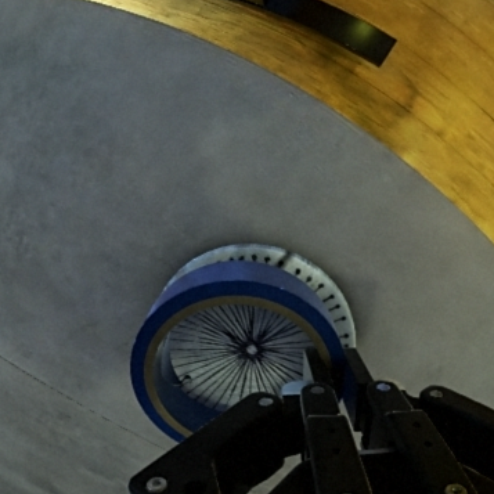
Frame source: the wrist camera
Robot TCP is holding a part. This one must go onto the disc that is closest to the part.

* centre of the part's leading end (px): (239, 354)
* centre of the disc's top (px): (250, 349)
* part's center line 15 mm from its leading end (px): (238, 372)
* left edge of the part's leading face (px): (143, 337)
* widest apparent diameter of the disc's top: 206 px
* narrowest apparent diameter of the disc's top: 178 px
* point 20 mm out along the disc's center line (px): (245, 371)
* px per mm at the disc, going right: 2.0
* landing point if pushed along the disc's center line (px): (241, 348)
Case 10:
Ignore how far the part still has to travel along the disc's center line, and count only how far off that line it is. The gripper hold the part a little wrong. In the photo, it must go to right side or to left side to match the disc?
Right side
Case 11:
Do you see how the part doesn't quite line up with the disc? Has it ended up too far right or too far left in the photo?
It's ended up too far left.
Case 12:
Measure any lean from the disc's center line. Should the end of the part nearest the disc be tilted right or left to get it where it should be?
right
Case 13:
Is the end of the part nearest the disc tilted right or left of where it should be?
left
